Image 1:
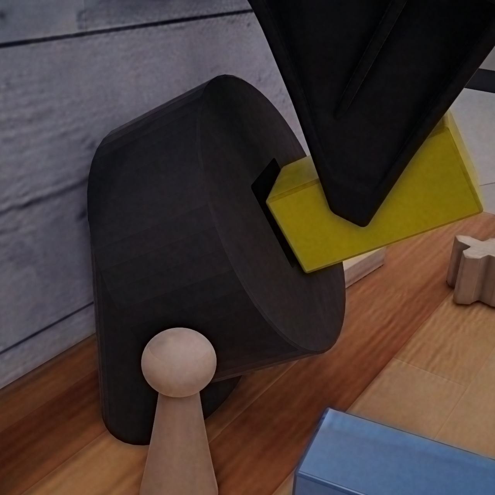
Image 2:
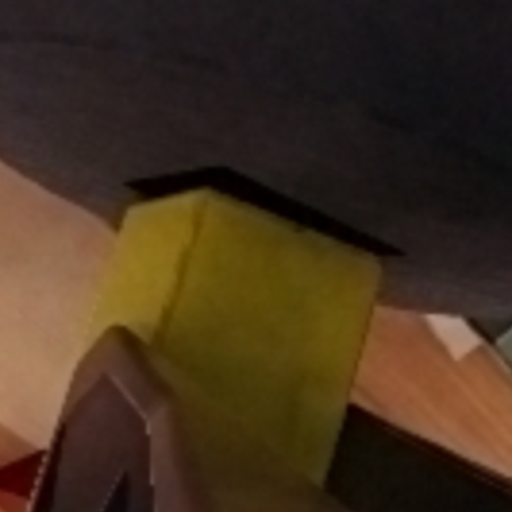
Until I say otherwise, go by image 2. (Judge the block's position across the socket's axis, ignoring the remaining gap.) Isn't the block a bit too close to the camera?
No
